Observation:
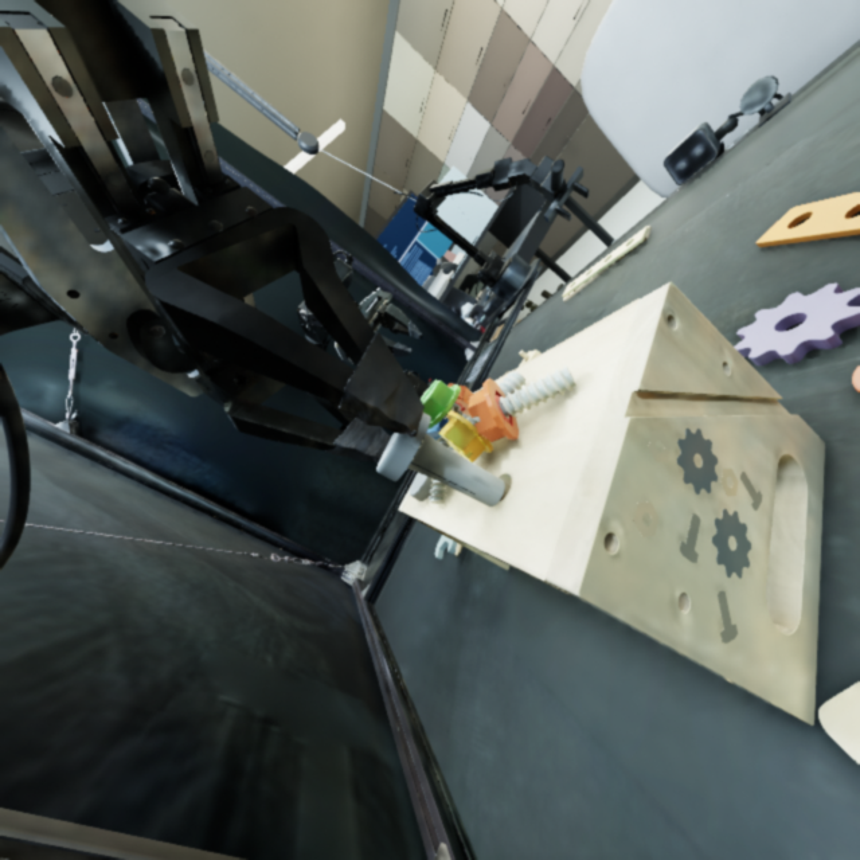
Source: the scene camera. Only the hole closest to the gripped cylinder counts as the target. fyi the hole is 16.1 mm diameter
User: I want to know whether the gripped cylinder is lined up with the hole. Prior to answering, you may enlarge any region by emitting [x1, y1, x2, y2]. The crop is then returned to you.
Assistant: [370, 400, 530, 560]
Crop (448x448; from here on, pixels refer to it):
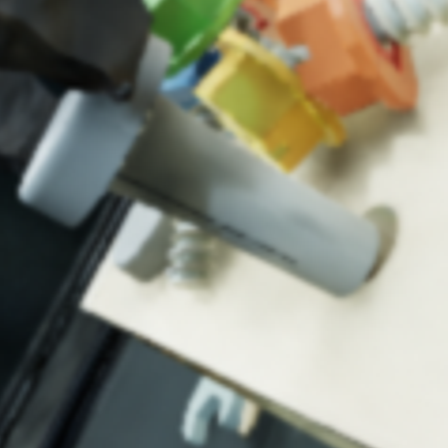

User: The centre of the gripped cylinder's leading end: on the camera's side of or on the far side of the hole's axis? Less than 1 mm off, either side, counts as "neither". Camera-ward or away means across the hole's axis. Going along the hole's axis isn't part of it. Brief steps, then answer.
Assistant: Leading end at (354, 260), hole at (364, 245)
Gap along the axis ≈ 1.7 mm
Pushed straight in, it lands at (362, 265)
Its miss has a component of 8.2 px towards the camera
Scale that way ≈ 3.11 px/mm
Offset = 8.2 / 3.11 = 2.6 mm
Answer: camera's side

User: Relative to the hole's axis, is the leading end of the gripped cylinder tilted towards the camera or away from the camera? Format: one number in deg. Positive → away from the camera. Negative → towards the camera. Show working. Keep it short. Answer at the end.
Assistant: If it were straight, the gripped cylinder would be seen about 60° from end-on
It's seen about 63° from end-on
Its back end leans 63 - 60 = 3° away from the camera, so its leading end points towards the camera
Answer: -3

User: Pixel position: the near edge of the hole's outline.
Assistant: (387, 259)

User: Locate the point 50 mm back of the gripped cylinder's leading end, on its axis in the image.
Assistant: (94, 120)

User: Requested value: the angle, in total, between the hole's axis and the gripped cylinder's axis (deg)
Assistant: 4 degrees
